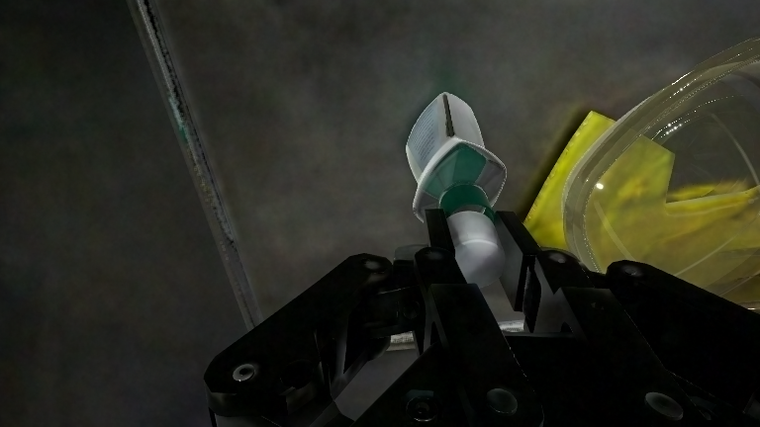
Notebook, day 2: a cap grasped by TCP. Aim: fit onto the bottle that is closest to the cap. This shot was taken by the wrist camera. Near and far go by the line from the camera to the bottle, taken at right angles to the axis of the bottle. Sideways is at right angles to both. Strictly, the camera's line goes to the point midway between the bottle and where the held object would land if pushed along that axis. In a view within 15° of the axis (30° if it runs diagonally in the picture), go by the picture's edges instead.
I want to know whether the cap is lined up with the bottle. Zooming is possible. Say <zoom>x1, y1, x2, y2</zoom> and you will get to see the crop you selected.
<zoom>410, 200, 520, 310</zoom>
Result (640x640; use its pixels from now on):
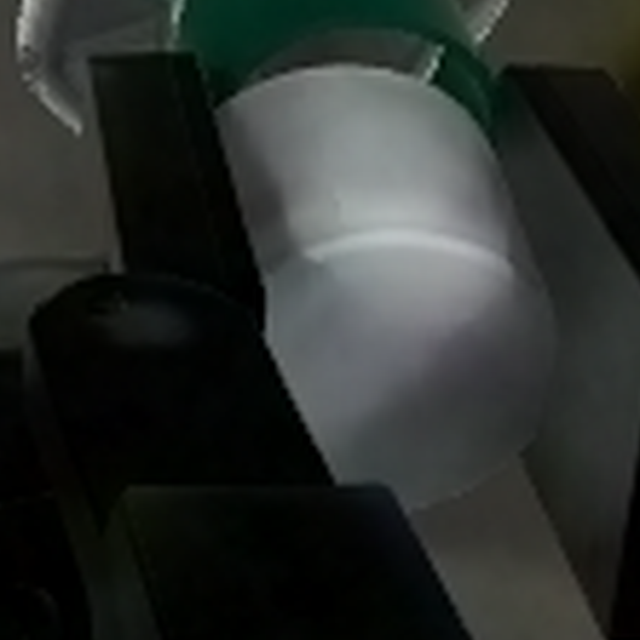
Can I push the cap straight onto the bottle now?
Not yet. Swing the cap's tail end 5° toward the viewer, pivoting on its leading end. Move the cap 2.9 mm to the right and 3.1 mm toward the viewer. Then guide it straight on.
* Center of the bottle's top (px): (353,148)
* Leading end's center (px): (326,206)
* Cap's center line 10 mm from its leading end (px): (352,298)
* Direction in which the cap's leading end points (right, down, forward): [0.00, -0.54, 0.84]
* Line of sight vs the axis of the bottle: 31°
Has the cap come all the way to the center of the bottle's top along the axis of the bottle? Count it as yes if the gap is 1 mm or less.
Yes
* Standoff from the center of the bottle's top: 1.0 mm
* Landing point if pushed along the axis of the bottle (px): (323,199)
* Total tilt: 5°
